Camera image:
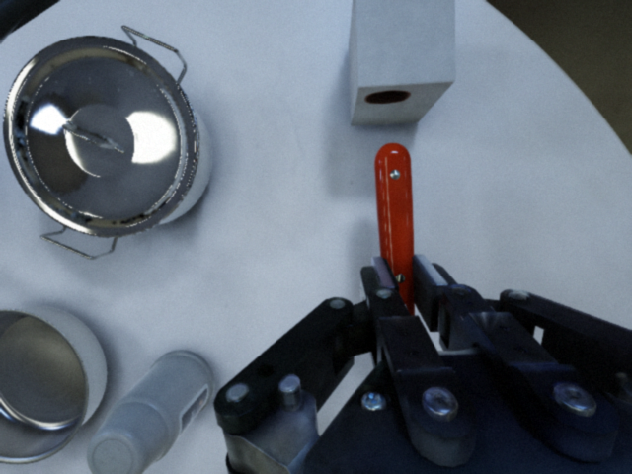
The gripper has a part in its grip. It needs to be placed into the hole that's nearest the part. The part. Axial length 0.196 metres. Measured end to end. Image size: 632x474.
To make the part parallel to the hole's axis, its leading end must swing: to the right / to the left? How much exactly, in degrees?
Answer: 2° right
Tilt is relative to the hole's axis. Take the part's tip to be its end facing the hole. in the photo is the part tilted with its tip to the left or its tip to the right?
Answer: left
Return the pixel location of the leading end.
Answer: [391, 143]
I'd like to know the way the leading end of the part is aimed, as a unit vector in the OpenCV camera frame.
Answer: [-0.05, -1.00, -0.01]
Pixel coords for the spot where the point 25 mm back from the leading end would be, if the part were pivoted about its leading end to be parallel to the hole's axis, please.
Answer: [392, 193]
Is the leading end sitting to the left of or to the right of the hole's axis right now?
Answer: Right
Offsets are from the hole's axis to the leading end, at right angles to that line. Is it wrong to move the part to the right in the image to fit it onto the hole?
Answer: Yes
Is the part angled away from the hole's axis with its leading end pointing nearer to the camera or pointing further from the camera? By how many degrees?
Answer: 2° further
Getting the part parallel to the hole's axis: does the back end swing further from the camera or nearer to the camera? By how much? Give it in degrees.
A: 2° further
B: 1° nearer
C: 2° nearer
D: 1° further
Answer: A
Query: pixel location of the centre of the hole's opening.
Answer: [387, 97]
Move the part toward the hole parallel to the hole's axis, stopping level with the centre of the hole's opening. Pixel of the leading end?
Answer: [390, 97]
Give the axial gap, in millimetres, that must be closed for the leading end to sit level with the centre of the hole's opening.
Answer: 22.5 mm
